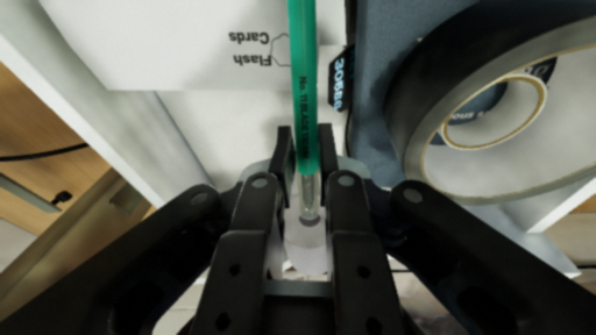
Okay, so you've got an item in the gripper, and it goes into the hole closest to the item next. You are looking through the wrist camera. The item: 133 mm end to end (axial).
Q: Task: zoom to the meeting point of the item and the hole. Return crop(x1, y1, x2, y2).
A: crop(240, 150, 360, 270)
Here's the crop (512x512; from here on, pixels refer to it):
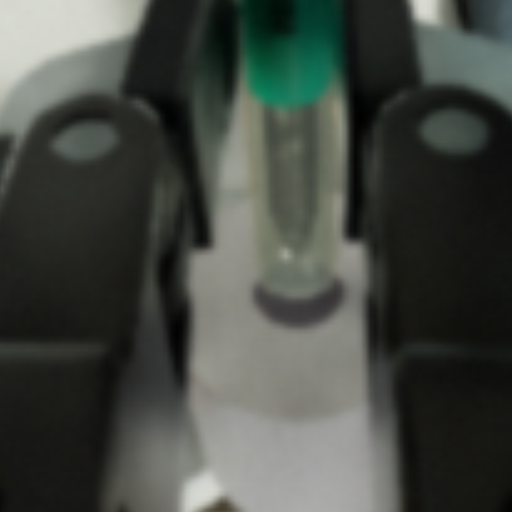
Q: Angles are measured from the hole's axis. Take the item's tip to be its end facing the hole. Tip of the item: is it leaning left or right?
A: Left.
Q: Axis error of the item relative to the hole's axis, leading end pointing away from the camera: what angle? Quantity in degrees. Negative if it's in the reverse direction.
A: -5
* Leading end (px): x=296, y=287
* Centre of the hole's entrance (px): x=298, y=292
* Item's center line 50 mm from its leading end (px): x=288, y=49
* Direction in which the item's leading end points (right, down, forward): [0.06, 0.79, 0.62]
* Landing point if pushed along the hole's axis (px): x=298, y=302
